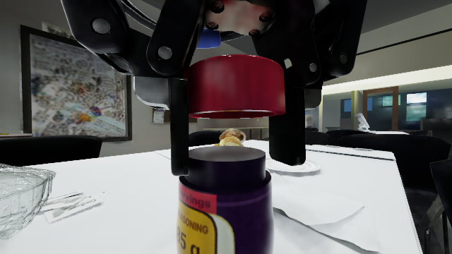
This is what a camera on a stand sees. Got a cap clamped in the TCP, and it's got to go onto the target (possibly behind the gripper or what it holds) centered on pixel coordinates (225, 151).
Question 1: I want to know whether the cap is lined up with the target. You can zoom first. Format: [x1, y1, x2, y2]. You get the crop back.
[130, 20, 330, 220]
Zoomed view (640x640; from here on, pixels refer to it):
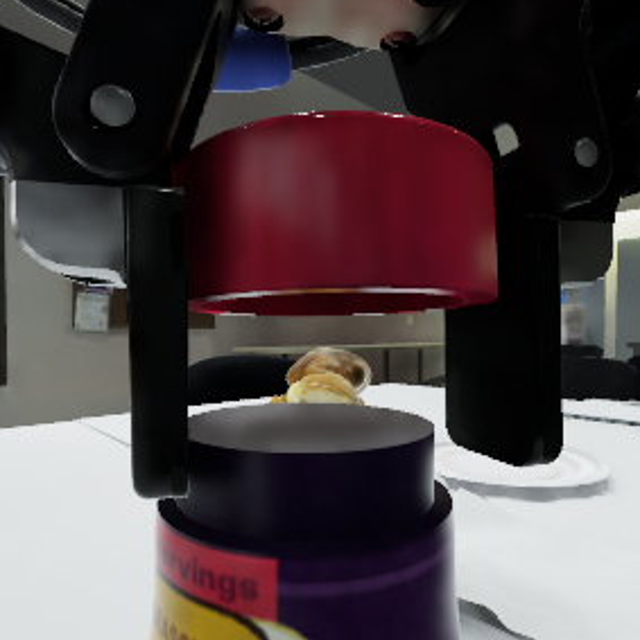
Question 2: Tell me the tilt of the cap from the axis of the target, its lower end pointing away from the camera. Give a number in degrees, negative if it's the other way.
-1
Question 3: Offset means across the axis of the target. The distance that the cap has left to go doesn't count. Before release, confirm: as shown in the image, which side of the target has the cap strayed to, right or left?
Right
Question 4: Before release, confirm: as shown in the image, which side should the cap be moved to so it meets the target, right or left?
Left
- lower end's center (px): (332, 306)
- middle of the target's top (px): (305, 420)
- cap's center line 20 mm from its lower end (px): (330, 185)
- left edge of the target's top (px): (179, 420)
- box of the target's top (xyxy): [176, 402, 434, 452]
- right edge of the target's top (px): (431, 421)
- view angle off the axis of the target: 79 deg
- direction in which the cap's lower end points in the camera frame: [0.02, 1.00, -0.01]
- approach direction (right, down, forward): [0.00, 1.00, 0.02]
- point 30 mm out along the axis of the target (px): (304, 241)
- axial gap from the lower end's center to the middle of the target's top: 19.1 mm
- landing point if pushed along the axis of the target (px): (332, 422)
